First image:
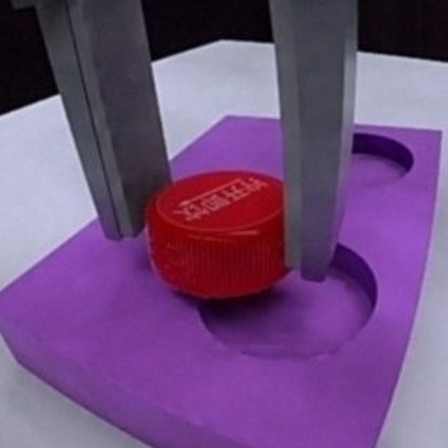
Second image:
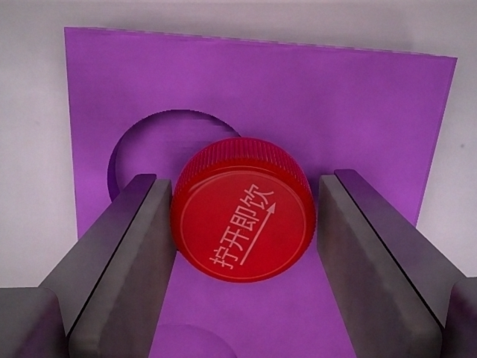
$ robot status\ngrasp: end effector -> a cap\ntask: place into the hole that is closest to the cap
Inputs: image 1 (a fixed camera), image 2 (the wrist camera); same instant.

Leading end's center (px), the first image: (225, 252)
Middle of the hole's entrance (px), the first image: (287, 288)
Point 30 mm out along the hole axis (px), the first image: (280, 148)
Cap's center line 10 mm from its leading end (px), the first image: (222, 209)
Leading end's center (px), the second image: (242, 198)
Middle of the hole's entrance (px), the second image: (183, 184)
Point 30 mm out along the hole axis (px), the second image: (166, 249)
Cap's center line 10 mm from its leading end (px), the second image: (242, 222)
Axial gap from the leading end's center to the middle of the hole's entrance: 5.1 mm
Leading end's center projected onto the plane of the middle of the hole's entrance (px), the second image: (241, 190)
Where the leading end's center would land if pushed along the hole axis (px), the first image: (227, 271)
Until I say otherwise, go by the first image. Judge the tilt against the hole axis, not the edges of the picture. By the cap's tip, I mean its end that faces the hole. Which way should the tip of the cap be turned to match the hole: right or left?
Right
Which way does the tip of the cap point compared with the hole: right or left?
Left
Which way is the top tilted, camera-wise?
Away from the camera.
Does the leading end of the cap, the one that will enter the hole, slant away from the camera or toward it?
toward
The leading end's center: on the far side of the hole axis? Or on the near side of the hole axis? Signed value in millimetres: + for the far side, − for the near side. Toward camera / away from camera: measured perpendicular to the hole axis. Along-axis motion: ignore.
6.9
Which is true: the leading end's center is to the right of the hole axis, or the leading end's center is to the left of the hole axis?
Left
